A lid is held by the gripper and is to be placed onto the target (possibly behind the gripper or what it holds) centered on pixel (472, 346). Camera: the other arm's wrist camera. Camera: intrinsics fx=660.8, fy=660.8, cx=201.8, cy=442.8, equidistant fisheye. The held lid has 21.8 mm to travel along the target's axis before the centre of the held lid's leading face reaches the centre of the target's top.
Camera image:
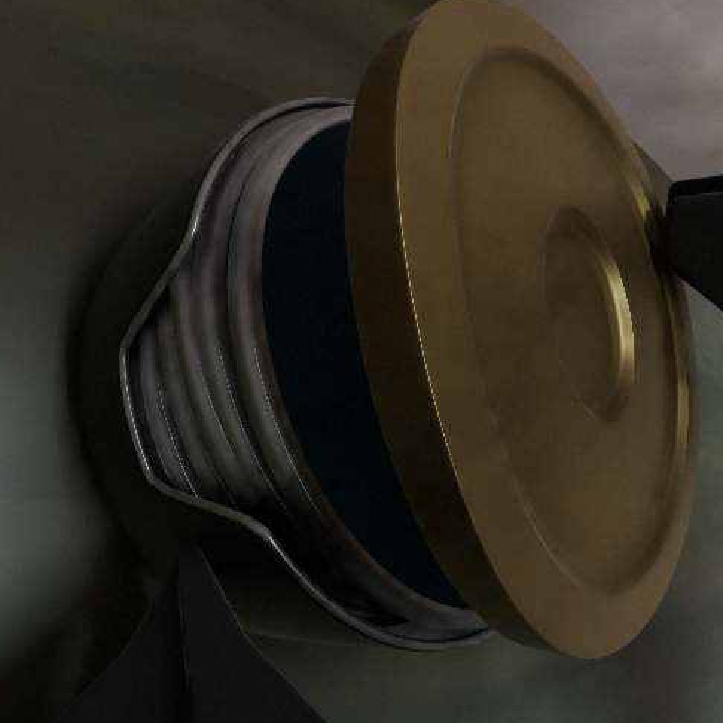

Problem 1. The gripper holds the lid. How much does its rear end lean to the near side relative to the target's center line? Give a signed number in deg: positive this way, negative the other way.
0

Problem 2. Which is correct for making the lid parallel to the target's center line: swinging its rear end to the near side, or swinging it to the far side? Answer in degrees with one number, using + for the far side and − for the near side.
0

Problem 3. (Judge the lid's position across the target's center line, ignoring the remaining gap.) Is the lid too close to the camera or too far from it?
Too close

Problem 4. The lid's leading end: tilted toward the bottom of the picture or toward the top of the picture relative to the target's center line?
Up

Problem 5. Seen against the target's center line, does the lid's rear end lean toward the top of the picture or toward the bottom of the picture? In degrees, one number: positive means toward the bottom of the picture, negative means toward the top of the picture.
7
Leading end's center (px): (566,318)
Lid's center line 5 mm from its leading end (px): (591,313)
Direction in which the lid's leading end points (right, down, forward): [-0.53, 0.06, 0.84]
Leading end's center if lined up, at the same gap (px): (566,313)
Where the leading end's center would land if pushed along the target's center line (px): (471,351)
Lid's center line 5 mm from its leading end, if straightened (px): (590,310)
